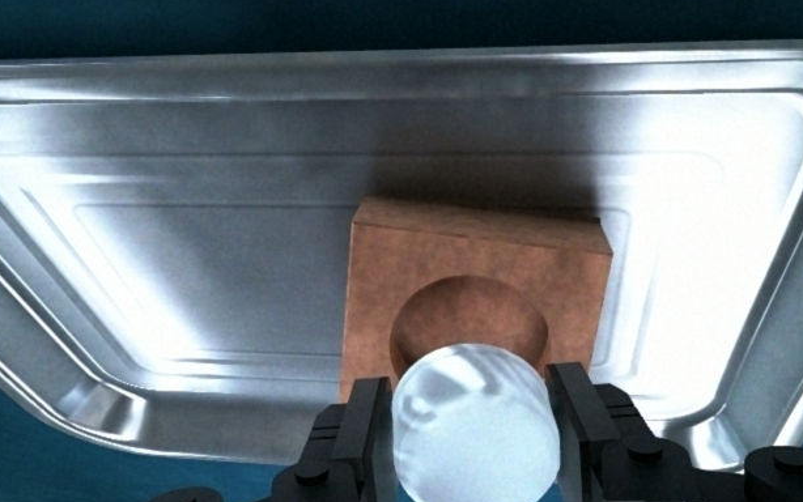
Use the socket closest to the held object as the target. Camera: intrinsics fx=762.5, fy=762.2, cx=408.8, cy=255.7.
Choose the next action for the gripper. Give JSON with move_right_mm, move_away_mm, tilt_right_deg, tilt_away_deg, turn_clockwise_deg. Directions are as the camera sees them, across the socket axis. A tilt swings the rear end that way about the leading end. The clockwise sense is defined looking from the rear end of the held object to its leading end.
{"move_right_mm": -0.7, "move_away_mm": -3.4, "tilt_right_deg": -4, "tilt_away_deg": -2, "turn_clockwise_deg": 0}

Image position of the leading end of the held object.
[470, 410]

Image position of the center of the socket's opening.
[469, 349]

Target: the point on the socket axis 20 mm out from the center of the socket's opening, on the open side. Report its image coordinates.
[467, 396]

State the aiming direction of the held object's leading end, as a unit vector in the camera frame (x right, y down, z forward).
[0.02, -0.38, 0.92]

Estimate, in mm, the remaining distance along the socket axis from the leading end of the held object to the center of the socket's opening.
19.9 mm

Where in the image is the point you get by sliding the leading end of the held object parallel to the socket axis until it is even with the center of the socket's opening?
[472, 363]
